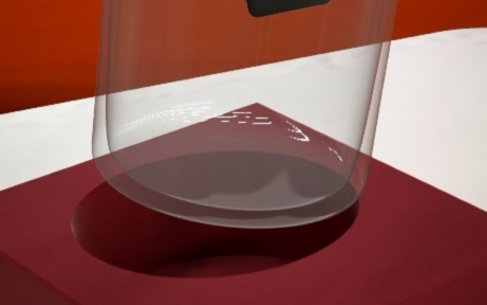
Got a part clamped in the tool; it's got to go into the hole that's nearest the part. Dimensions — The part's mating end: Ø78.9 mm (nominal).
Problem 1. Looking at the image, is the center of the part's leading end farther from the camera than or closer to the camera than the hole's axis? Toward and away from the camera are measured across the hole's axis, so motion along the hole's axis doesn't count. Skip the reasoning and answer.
farther
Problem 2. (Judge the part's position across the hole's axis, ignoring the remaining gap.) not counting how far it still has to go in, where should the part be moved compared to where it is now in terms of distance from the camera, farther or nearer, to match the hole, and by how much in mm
nearer, 6 mm
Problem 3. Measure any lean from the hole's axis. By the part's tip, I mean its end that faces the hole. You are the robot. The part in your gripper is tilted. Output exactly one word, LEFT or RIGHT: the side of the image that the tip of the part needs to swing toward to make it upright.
RIGHT
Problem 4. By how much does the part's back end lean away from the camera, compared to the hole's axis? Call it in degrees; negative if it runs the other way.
0
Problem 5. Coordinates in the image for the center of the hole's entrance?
[215, 210]
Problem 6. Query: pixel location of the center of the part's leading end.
[228, 174]
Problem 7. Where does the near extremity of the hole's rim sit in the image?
[219, 277]
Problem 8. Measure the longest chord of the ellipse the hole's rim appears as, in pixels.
288 px
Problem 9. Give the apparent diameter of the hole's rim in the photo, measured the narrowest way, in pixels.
125 px
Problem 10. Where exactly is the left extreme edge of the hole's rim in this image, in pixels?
[71, 222]
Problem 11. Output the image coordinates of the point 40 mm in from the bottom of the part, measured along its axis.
[244, 41]
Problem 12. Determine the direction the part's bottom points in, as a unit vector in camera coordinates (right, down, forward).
[-0.11, 0.91, 0.40]
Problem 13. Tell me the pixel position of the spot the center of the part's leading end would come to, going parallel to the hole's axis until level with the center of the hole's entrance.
[230, 199]
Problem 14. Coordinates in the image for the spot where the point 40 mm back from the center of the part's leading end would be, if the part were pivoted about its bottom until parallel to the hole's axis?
[217, 41]
